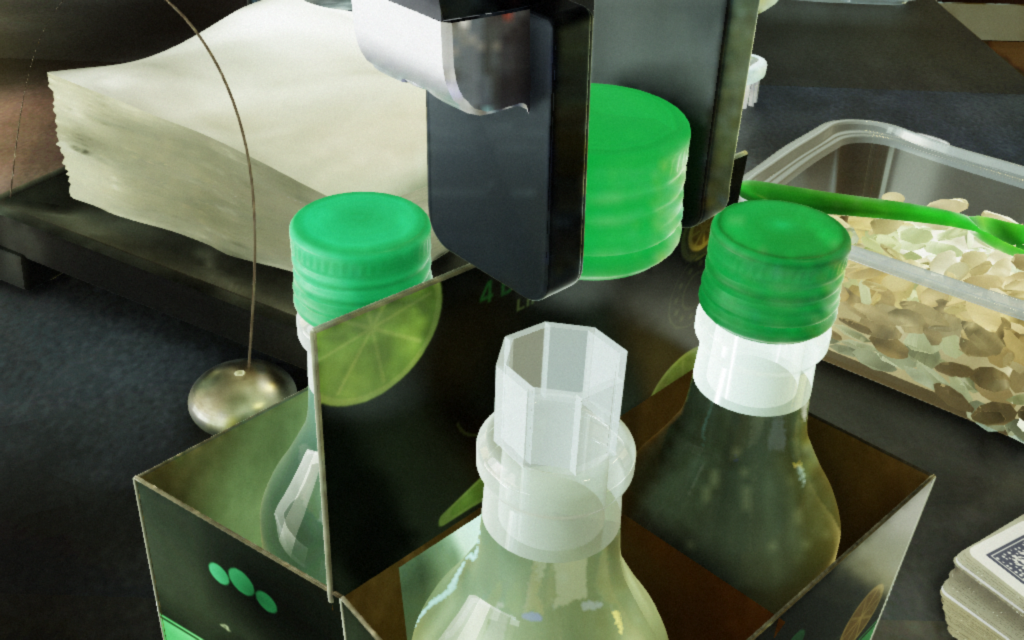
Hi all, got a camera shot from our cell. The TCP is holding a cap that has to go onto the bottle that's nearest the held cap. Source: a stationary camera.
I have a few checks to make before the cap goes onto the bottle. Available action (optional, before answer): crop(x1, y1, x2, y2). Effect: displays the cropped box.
crop(270, 10, 740, 480)
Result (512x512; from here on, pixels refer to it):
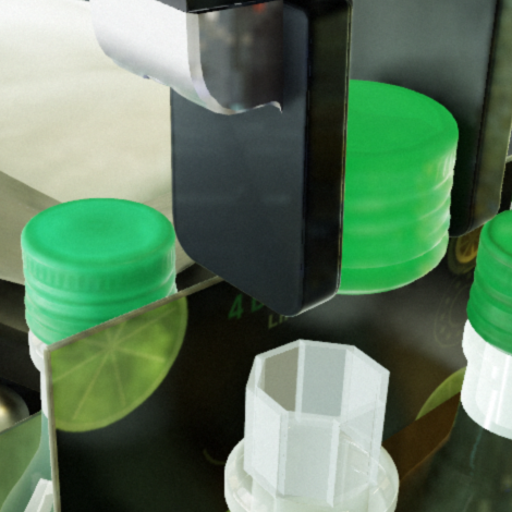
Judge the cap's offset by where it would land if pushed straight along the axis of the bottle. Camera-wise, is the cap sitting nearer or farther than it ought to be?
nearer
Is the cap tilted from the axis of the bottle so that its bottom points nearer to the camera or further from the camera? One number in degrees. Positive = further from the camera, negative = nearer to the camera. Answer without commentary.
1
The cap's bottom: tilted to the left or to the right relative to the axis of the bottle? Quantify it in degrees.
1° right
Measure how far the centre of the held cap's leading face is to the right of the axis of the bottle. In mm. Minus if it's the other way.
2
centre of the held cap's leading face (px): (344, 247)
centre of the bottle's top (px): (318, 379)
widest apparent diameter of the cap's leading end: 199 px
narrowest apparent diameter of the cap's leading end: 98 px
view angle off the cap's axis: 61°
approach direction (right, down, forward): [-0.03, 0.84, 0.54]
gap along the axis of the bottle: 21 mm
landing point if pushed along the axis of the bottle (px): (333, 383)
